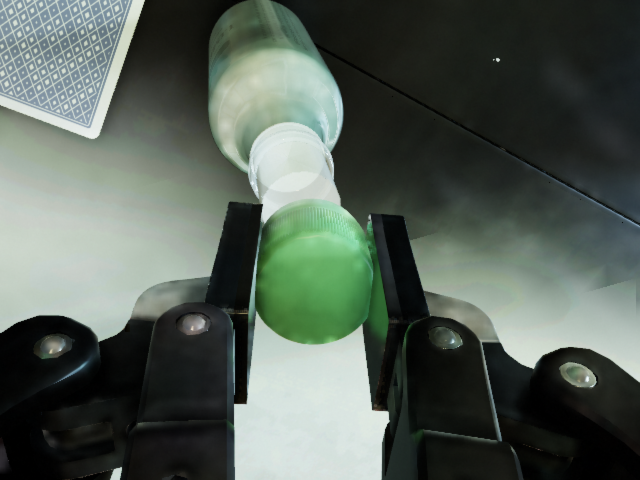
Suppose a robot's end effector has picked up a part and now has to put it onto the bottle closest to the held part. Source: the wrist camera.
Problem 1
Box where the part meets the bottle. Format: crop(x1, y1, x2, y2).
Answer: crop(170, 120, 410, 360)
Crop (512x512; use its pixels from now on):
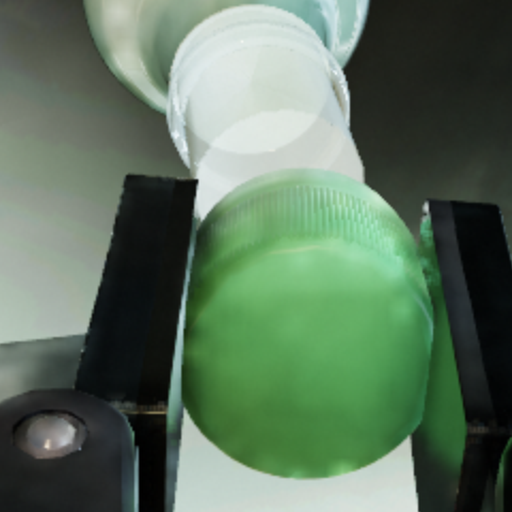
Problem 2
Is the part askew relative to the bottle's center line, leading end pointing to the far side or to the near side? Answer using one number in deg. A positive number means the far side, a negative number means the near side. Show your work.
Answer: Leading end at (301, 277)
20 mm back along its center line: (306, 354)
If it were straight, that would be at (330, 390)
The difference has a component of 37.4 px to the near side
At about 8.4 px/mm, that's 37.4 / 8.4 = 4.5 mm
Its back end leans asin(4.5 / 20) = 13° that way, so its leading end points to the far side
Answer: +13
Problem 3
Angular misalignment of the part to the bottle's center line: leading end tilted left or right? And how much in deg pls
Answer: 4 degrees right
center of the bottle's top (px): (279, 188)
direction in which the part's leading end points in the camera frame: [-0.04, -0.34, 0.94]
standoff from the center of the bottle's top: 20.6 mm
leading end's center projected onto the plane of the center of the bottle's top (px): (278, 187)
